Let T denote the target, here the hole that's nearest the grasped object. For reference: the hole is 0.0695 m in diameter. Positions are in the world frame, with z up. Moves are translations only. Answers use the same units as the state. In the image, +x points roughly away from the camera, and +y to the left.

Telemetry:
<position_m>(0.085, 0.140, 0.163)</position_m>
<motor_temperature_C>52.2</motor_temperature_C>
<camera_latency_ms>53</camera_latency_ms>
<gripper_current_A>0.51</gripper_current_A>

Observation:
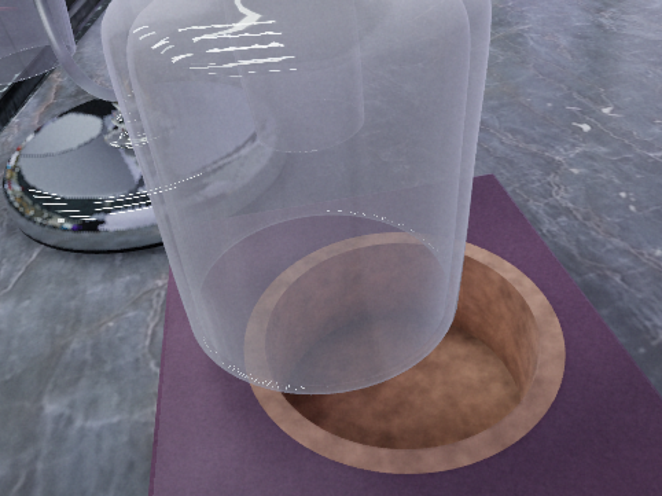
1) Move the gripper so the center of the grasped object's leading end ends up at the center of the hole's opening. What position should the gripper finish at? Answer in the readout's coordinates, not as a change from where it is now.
(0.076, 0.122, 0.152)
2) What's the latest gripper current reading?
0.51 A
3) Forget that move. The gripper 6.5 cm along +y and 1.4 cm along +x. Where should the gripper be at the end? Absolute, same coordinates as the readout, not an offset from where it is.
(0.099, 0.205, 0.163)
